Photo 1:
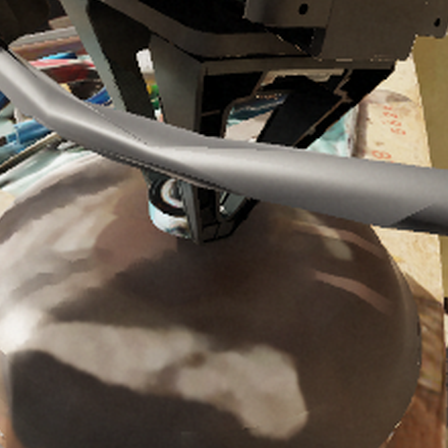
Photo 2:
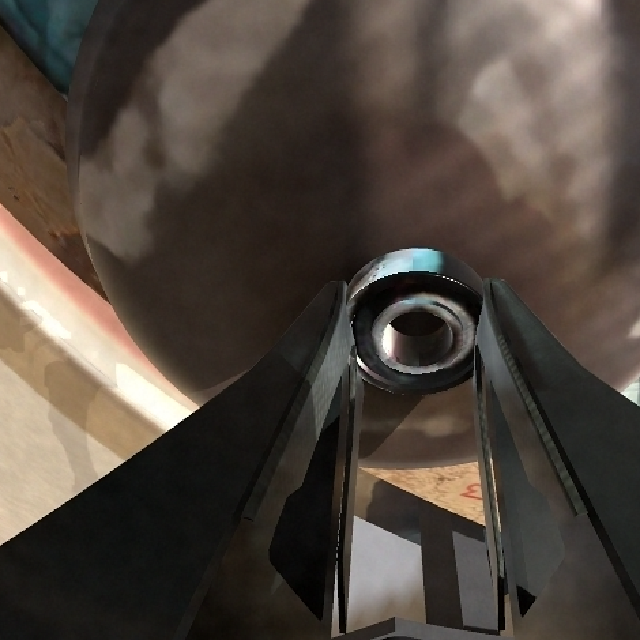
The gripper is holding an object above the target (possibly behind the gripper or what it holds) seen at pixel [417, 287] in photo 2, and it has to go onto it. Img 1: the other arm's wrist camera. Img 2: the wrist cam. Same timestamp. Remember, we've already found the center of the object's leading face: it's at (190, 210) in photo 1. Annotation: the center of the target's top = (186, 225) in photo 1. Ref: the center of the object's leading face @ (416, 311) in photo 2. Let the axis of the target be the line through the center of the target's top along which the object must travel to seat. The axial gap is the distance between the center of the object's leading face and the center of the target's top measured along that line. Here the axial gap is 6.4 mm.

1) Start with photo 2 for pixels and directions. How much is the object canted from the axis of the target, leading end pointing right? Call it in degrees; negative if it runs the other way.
+1
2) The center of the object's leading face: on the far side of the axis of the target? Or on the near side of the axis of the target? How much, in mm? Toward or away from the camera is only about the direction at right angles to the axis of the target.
far side, 1.2 mm
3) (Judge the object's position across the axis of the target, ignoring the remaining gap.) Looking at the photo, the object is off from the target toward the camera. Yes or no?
No
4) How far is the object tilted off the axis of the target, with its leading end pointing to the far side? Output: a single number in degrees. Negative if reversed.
+4
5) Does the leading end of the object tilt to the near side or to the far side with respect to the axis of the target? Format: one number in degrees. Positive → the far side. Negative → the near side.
+4
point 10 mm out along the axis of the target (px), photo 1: (186, 202)
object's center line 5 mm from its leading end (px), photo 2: (417, 326)
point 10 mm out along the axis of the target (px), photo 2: (420, 318)
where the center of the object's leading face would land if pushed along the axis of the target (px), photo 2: (415, 292)
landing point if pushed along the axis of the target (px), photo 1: (189, 224)
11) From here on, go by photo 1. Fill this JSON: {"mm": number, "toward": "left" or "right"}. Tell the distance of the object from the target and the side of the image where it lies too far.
{"mm": 1.3, "toward": "right"}
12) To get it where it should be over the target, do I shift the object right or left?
left
